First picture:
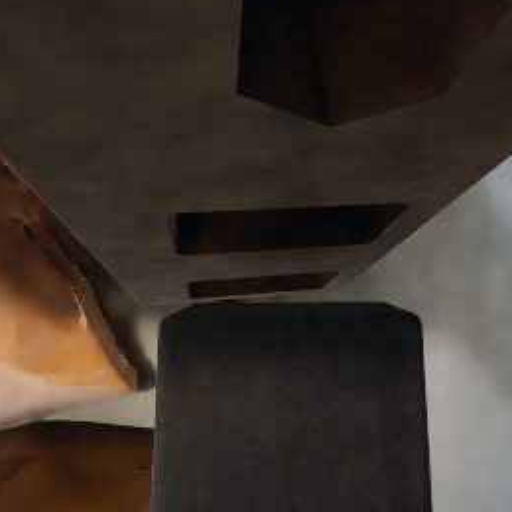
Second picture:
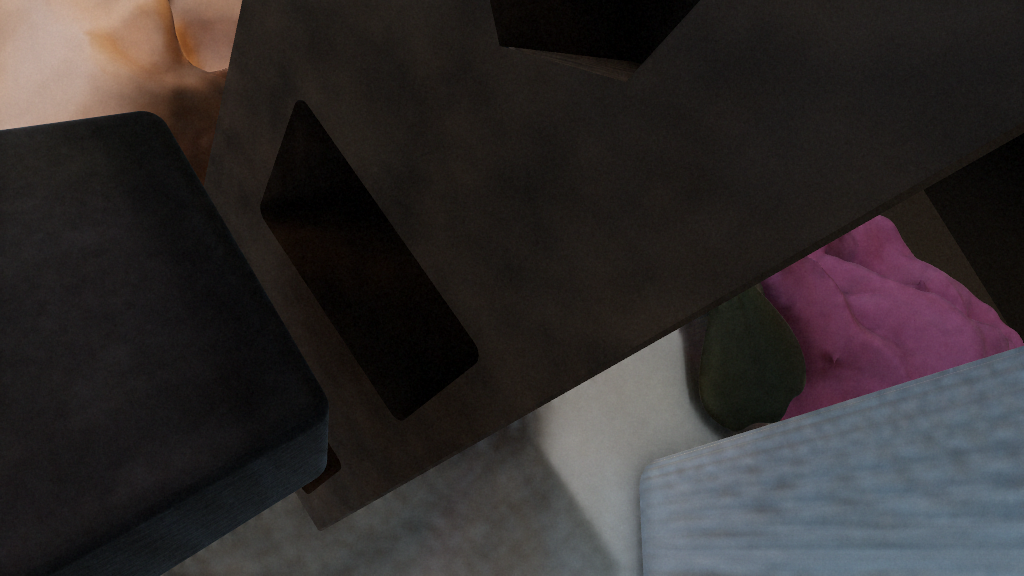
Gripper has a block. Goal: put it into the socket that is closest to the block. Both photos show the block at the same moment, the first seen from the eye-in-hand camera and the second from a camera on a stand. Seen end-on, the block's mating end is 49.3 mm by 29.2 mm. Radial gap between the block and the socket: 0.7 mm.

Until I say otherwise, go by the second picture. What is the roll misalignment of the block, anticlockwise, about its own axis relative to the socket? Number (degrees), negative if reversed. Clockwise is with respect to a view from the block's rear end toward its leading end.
8
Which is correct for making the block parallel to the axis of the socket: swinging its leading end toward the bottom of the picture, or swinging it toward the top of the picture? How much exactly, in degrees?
2° down
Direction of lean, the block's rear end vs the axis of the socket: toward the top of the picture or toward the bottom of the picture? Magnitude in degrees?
2° down
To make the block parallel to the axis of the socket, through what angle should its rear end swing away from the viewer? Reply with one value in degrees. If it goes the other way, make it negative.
-14
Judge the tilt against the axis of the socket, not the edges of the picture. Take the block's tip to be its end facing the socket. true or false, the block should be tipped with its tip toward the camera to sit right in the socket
false
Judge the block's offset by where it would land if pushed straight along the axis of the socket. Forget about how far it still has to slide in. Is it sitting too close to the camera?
Yes
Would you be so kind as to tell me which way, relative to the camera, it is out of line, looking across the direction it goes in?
Toward the camera
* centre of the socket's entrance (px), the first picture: [285, 231]
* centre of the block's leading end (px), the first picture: [291, 306]
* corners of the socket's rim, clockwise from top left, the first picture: [163, 213], [413, 202], [369, 244], [177, 256]
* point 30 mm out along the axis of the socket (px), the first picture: [299, 369]
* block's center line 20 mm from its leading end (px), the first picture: [291, 405]
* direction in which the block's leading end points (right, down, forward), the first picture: [-0.01, -0.99, 0.15]
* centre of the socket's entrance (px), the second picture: [352, 272]
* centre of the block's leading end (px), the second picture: [252, 298]
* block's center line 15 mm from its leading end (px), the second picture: [126, 344]
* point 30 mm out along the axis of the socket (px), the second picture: [149, 341]
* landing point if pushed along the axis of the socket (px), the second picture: [353, 264]
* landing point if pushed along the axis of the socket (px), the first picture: [283, 229]
